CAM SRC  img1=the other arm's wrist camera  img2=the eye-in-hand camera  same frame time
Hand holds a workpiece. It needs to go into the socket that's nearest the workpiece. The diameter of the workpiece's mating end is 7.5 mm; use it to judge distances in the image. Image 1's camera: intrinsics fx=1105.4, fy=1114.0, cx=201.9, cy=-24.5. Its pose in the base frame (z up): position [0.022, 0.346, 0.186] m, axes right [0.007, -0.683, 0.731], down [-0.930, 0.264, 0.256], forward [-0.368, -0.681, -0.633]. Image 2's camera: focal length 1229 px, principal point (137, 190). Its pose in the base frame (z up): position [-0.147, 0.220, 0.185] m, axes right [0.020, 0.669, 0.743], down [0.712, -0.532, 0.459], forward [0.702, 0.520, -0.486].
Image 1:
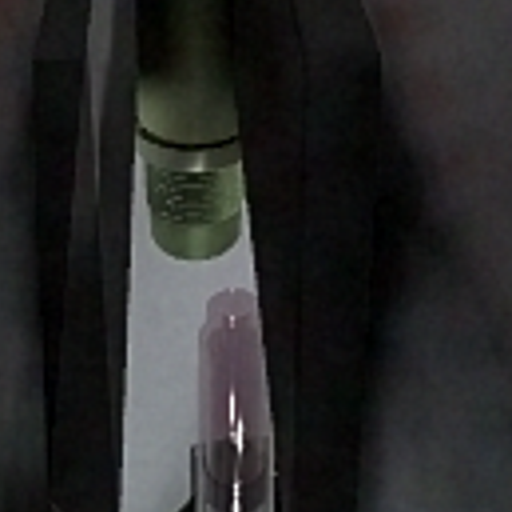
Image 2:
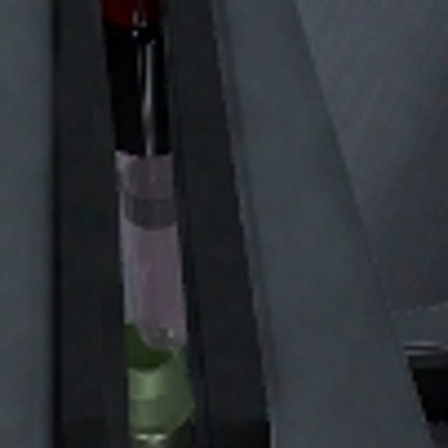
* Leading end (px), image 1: (235, 308)
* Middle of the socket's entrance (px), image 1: (196, 233)
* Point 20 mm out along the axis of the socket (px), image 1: (199, 398)
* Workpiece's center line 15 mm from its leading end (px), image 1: (235, 428)
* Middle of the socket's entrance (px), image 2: (144, 344)
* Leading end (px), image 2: (166, 330)
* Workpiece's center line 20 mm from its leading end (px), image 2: (155, 201)
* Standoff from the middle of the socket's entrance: 6.7 mm
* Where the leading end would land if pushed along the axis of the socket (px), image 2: (168, 367)
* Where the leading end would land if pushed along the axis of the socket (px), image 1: (235, 249)
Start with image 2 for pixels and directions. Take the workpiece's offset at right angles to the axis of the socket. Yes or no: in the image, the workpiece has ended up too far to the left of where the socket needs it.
No
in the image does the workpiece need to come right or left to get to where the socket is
left
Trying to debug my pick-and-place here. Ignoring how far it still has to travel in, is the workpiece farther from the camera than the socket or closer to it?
Closer
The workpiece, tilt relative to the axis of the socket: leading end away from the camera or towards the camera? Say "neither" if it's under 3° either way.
neither
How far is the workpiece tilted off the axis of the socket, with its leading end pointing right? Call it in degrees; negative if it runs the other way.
0.4
